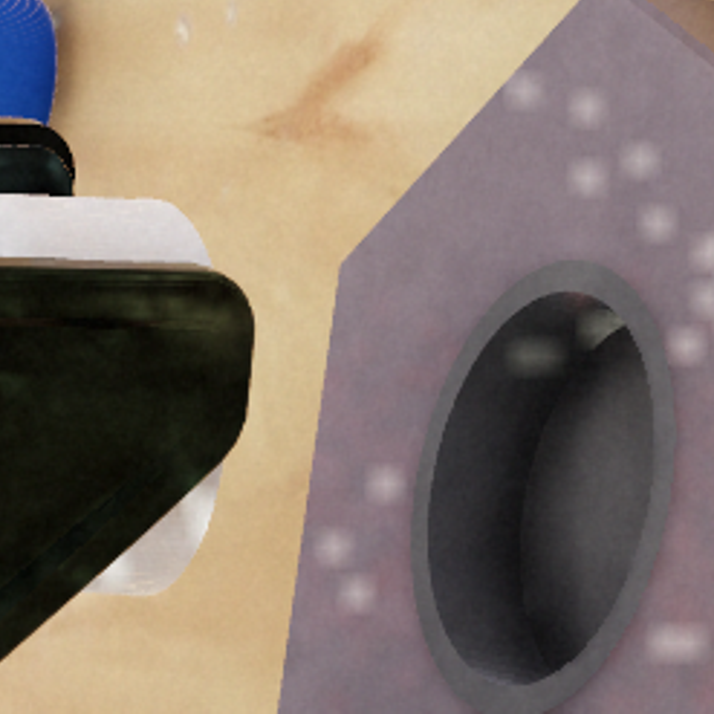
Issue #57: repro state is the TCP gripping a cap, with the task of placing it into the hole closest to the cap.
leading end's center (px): (147, 396)
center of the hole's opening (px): (535, 486)
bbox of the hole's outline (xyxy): [427, 292, 654, 685]
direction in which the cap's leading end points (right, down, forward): [0.94, 0.06, 0.35]
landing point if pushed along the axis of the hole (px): (501, 475)
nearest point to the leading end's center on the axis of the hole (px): (176, 407)
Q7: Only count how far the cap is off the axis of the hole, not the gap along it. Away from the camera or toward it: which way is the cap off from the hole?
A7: away
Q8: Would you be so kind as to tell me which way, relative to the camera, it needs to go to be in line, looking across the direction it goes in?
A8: Toward the camera
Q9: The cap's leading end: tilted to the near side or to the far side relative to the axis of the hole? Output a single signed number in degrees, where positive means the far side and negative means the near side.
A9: -2
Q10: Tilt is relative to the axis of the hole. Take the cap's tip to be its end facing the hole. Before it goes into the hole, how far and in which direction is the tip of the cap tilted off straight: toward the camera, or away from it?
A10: 2° toward the camera
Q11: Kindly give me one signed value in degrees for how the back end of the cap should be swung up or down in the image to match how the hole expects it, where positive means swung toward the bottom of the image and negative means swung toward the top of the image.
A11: -10°
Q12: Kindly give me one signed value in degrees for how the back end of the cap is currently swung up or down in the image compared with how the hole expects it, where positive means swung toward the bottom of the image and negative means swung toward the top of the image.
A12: +10°
